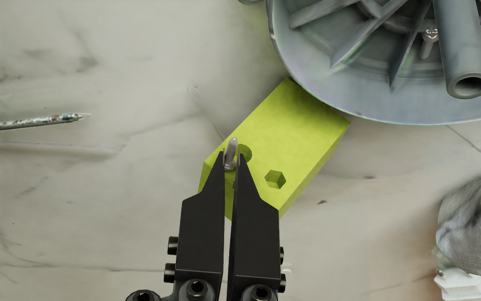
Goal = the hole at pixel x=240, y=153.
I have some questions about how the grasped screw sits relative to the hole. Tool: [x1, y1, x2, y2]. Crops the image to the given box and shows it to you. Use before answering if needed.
[170, 110, 270, 210]
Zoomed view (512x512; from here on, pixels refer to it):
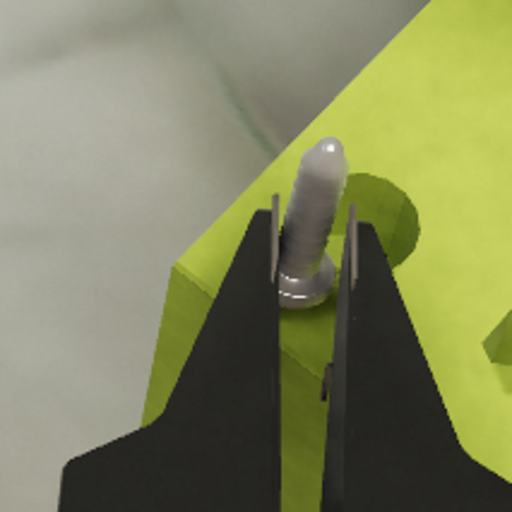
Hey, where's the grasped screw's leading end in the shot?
(289, 285)
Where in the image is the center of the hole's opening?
(362, 223)
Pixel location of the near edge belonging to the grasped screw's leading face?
(280, 316)
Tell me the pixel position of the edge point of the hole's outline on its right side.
(419, 239)
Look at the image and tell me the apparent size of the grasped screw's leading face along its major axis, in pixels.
85
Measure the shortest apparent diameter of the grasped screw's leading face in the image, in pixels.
61
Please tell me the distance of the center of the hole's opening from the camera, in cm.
20.6 cm
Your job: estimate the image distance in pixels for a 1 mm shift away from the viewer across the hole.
11.7
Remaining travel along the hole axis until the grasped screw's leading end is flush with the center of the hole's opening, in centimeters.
0.2 cm
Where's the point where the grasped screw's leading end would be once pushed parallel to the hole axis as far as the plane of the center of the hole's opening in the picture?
(285, 297)
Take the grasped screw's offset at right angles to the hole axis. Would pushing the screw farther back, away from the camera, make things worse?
No
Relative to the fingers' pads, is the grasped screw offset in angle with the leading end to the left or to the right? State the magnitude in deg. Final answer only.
5 degrees left
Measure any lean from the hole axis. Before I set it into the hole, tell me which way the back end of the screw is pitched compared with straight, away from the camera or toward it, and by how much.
Away from the camera by 13°
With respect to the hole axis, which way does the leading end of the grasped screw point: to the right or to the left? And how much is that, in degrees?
1 degree left
